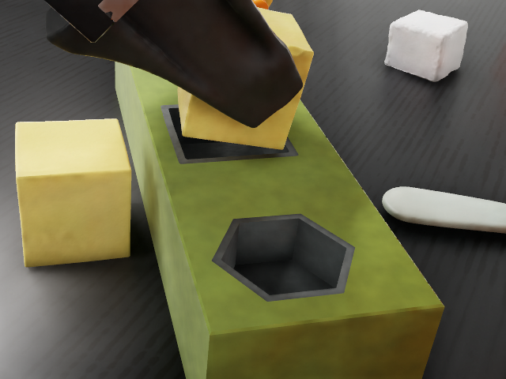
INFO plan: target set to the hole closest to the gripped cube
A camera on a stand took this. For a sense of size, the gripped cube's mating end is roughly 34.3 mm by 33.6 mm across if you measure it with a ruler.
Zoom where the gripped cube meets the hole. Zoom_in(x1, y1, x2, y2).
zoom_in(90, 20, 310, 240)
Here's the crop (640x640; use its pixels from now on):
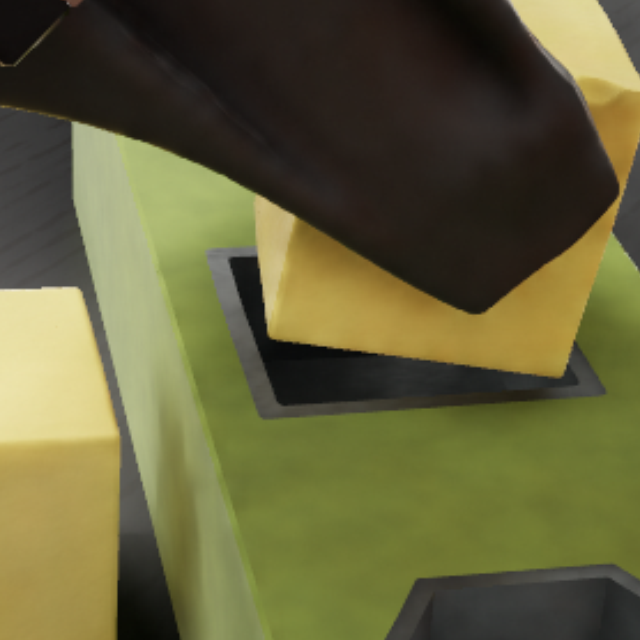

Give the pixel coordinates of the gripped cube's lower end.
(401, 289)

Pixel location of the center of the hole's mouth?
(396, 320)

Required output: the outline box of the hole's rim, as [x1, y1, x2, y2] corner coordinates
[224, 247, 583, 405]

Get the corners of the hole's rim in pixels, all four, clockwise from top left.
(224, 256), (499, 247), (583, 389), (278, 405)

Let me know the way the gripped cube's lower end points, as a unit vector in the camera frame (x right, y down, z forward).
[-0.24, 0.83, 0.51]

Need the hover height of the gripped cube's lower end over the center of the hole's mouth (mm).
4.1 mm

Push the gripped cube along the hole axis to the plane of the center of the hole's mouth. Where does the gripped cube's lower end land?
(398, 320)

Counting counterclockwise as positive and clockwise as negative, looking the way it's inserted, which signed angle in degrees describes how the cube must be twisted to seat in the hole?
7°

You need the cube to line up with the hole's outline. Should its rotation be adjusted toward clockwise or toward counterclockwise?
It should be adjusted toward counterclockwise.

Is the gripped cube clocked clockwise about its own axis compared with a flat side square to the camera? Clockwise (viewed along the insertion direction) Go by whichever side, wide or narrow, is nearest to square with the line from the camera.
No

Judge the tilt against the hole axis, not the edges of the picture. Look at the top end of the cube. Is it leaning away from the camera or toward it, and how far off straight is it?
Away from the camera, 2 degrees

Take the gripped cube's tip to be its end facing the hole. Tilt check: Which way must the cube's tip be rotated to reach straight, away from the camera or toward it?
The tip must be rotated 2° away from the camera.

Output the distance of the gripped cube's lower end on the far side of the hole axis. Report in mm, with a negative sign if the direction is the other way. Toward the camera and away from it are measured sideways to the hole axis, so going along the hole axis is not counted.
-0.1

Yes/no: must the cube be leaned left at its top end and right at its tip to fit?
yes

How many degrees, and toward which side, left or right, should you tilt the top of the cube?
8 degrees, left
